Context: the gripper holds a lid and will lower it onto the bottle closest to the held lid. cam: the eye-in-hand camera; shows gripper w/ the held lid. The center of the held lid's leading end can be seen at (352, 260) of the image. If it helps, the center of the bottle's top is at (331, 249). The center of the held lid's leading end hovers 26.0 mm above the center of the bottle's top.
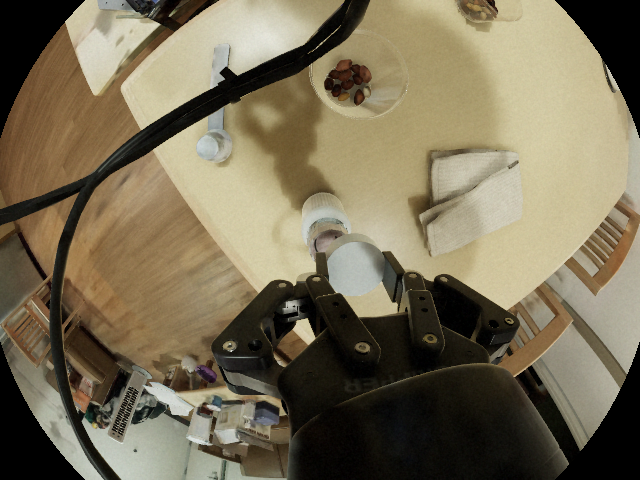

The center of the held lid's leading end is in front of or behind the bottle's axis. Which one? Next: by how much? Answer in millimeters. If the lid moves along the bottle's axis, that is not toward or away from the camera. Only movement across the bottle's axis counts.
in front, 0.5 mm
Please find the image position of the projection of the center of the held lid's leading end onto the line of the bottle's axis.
(334, 265)
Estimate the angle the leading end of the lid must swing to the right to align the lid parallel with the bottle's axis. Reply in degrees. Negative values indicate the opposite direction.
0
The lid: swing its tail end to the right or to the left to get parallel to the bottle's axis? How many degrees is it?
0 deg
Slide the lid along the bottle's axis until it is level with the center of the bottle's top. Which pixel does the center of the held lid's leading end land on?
(347, 244)
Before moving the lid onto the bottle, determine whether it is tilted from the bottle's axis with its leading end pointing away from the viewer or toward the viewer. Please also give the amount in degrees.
away, 7 deg
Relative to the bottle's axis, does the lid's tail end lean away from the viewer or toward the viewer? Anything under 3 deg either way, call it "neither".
toward
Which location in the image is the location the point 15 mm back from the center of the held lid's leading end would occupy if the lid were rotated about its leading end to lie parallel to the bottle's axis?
(356, 271)
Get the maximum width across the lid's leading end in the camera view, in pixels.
58 px
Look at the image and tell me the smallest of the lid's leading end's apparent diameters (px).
51 px
